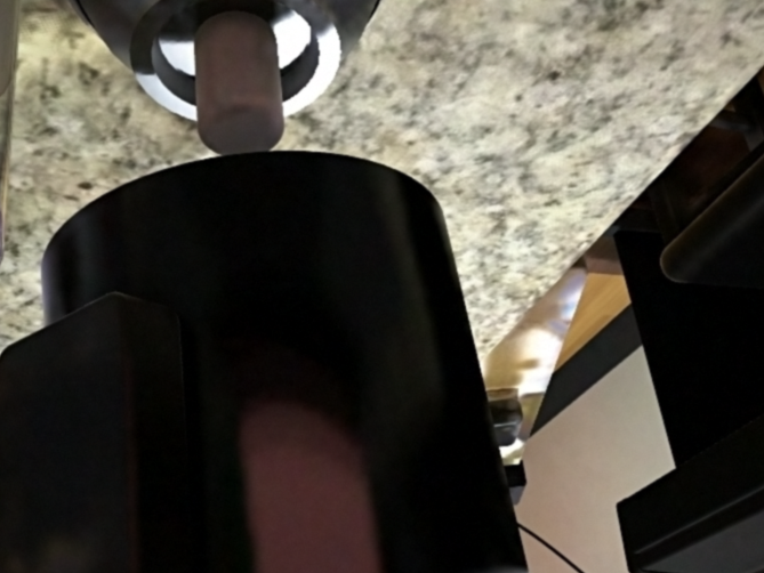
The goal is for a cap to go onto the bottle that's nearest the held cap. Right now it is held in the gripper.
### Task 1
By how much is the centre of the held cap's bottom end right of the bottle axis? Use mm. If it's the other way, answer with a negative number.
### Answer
-0.1

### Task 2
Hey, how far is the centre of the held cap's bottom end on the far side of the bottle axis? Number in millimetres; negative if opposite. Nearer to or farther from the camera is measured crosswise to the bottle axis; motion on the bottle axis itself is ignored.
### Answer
1.8

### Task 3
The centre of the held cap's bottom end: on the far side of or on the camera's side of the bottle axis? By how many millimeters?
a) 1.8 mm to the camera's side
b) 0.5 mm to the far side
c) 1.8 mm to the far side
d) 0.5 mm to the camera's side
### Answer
c

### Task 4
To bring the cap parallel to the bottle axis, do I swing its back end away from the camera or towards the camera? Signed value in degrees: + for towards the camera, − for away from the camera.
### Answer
4.4

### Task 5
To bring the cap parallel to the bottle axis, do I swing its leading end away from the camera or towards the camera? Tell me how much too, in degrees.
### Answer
away, 4.4 degrees

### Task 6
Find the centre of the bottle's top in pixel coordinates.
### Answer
x=241, y=135

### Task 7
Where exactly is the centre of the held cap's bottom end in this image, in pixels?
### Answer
x=249, y=262

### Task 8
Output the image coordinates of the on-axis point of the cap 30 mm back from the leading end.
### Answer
x=281, y=487

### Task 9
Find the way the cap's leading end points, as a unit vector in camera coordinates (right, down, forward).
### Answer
[-0.17, -0.91, 0.39]

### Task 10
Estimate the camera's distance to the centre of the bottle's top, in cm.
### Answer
13.9 cm

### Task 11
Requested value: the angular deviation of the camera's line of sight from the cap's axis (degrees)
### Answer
62.9 degrees

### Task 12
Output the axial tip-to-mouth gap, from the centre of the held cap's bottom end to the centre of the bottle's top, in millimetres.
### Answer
19.3 mm

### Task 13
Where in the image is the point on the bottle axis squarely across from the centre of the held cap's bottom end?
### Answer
x=249, y=255

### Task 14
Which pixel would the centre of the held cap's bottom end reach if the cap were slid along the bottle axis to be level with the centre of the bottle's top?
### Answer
x=241, y=143

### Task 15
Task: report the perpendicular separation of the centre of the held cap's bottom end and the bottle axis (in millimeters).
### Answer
1.8 mm
